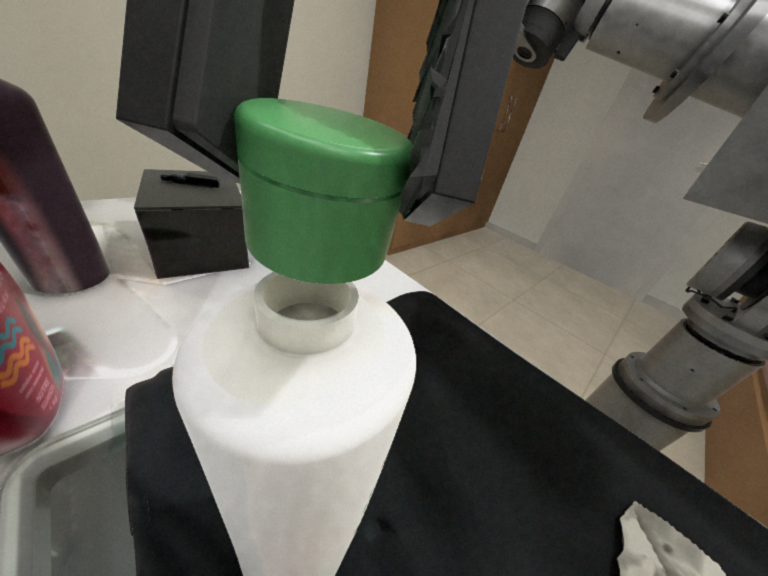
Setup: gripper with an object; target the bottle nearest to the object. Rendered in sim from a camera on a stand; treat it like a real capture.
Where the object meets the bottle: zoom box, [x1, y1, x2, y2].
[130, 0, 500, 370]
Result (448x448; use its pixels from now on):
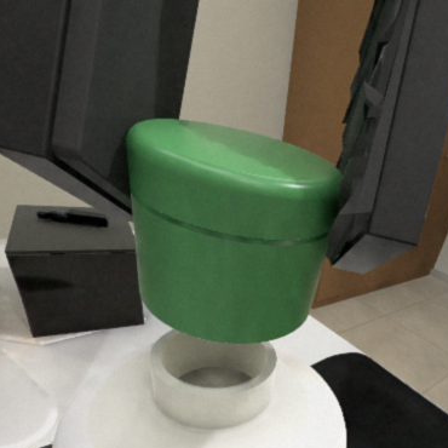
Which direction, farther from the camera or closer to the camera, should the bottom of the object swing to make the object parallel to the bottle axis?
closer
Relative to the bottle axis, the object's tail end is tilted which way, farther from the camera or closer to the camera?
closer
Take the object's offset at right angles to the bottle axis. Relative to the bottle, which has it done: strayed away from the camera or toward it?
away
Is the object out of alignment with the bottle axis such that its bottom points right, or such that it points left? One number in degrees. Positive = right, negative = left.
-2
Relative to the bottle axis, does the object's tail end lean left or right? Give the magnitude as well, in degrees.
right, 2°
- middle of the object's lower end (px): (230, 292)
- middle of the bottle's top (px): (216, 353)
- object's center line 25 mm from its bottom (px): (244, 150)
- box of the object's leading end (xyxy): [139, 254, 309, 345]
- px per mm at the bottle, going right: 4.8
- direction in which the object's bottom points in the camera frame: [-0.23, 0.75, 0.62]
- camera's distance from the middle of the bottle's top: 7.6 cm
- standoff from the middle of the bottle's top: 14 mm
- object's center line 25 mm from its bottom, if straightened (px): (237, 146)
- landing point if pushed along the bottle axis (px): (227, 350)
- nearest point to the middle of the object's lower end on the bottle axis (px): (218, 294)
